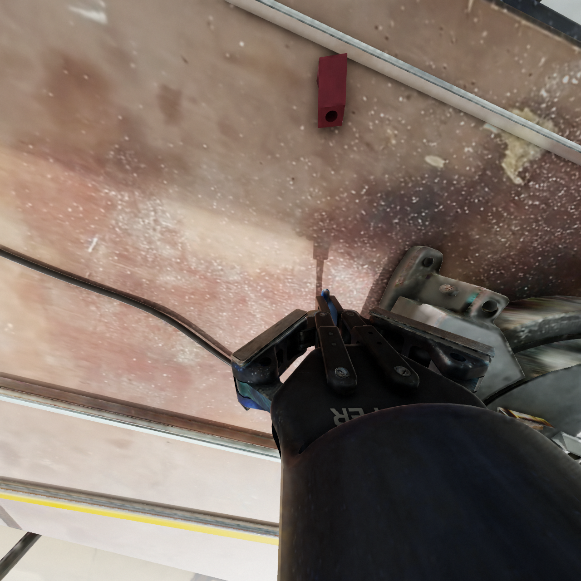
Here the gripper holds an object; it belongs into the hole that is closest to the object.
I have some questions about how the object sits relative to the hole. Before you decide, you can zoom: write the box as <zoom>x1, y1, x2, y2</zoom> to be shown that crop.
<zoom>210, 60, 520, 370</zoom>
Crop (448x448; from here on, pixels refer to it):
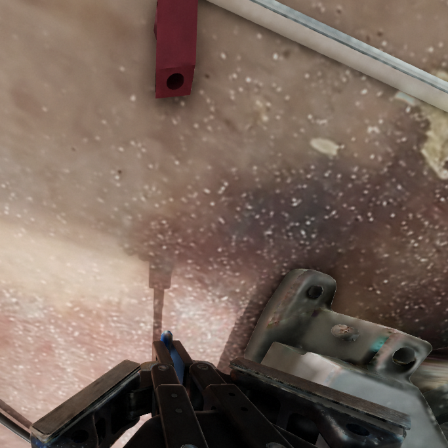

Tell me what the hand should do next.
Swing the object's rear end 3 degrees right and 25 degrees to the near side, pivoting on its leading end. Then guide it straight in.
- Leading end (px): (167, 332)
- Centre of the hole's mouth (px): (175, 81)
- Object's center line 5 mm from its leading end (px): (166, 338)
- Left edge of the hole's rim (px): (166, 83)
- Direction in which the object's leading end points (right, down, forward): [-0.02, -0.88, -0.48]

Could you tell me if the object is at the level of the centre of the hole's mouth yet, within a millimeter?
No
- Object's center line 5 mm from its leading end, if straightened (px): (167, 339)
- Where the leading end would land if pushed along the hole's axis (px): (175, 81)
